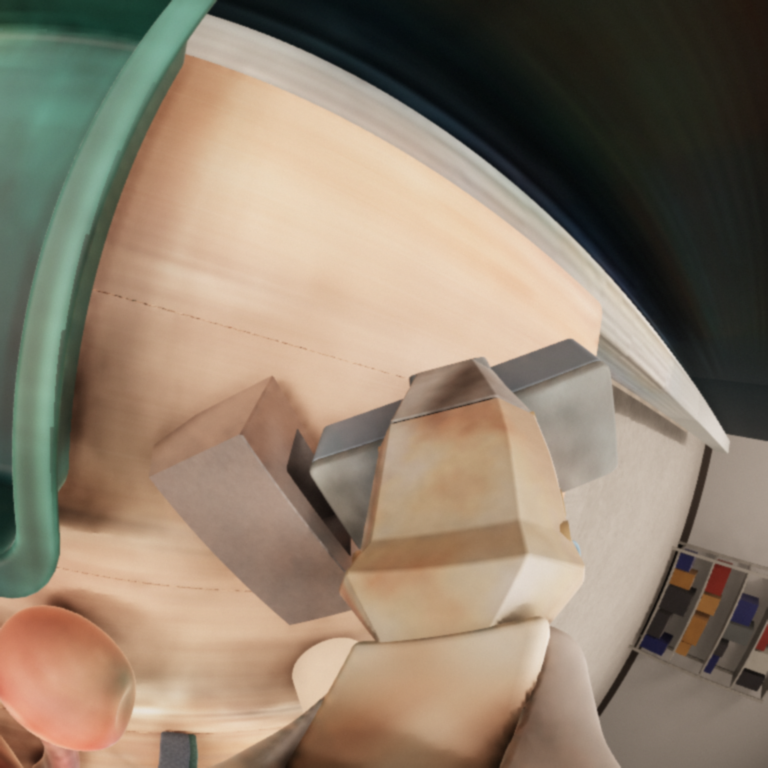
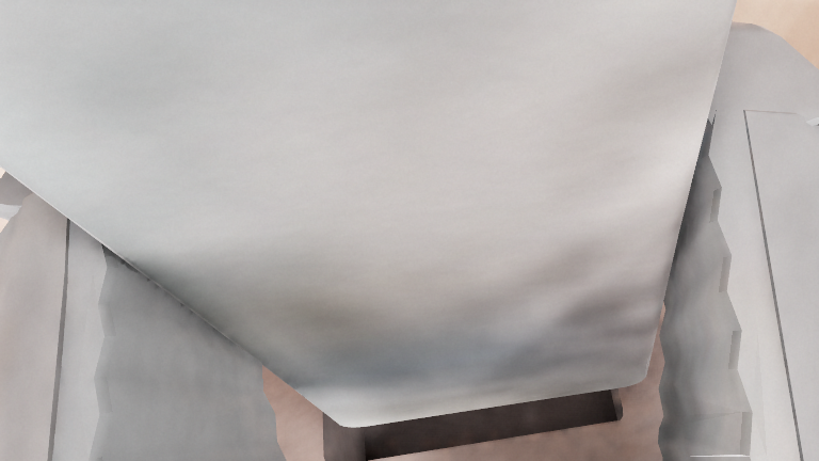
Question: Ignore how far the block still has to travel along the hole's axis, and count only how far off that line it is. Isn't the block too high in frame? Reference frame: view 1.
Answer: No

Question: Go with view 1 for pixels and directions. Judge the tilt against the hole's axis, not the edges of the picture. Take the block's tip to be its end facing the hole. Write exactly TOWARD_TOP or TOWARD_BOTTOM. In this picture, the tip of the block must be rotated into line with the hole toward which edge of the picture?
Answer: TOWARD_BOTTOM

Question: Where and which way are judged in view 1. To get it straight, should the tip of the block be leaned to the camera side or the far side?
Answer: Lean it 4.8° to the camera side.

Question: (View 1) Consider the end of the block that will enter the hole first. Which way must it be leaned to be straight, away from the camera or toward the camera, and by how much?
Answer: Toward the camera, 4.8°

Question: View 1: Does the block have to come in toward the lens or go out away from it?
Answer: in

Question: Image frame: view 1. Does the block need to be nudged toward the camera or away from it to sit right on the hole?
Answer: Toward it
